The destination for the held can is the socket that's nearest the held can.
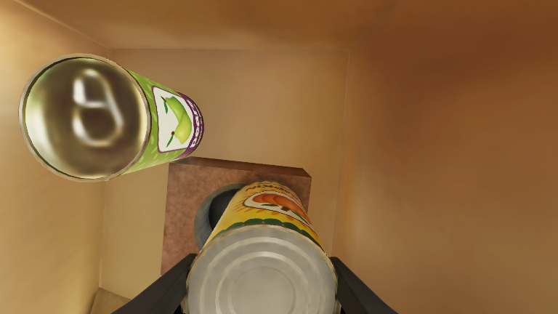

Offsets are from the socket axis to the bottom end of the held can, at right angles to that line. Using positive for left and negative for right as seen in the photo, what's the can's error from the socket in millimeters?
-16 mm
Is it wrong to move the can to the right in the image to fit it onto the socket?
Yes
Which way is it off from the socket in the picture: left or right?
Right
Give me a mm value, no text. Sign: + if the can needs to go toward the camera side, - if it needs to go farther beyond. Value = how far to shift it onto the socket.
-10
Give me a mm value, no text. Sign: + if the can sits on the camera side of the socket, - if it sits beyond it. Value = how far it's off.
10
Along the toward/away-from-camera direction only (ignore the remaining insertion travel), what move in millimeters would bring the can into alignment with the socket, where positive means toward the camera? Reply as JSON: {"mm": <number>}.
{"mm": -10}
